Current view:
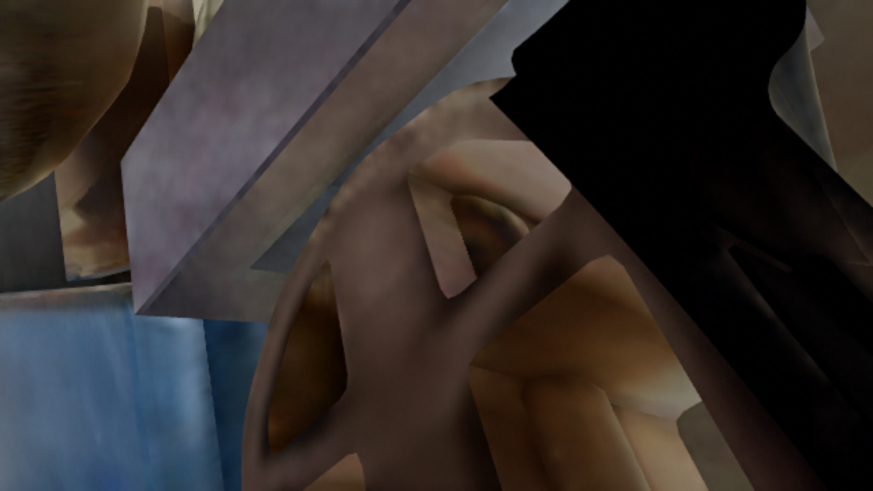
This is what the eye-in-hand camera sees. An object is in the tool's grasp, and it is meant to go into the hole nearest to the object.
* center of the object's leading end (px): [454, 216]
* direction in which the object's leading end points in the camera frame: [-0.23, -0.72, 0.65]
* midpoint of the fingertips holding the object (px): [549, 489]
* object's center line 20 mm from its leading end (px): [496, 335]

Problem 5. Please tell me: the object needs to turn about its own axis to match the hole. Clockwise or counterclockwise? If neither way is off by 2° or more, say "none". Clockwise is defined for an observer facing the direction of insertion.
none

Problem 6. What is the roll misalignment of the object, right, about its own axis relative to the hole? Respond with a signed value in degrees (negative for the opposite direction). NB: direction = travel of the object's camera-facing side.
0
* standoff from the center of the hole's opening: 5.6 mm
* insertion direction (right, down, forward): [-0.31, -0.83, 0.46]
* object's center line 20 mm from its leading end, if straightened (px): [507, 347]

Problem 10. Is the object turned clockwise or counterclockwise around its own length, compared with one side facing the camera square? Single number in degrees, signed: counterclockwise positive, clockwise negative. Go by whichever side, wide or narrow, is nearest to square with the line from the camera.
34

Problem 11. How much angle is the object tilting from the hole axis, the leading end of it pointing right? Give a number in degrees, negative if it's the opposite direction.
1

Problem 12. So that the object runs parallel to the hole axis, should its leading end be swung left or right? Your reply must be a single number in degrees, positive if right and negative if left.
-1

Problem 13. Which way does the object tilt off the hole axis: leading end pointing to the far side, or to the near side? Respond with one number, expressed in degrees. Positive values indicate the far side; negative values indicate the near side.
13

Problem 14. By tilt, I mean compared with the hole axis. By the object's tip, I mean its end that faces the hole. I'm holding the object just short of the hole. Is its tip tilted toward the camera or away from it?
Away from the camera.
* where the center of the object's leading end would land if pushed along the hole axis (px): [441, 184]
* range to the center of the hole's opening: 8.6 cm
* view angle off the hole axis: 57°
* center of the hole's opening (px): [471, 173]
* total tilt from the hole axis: 13°
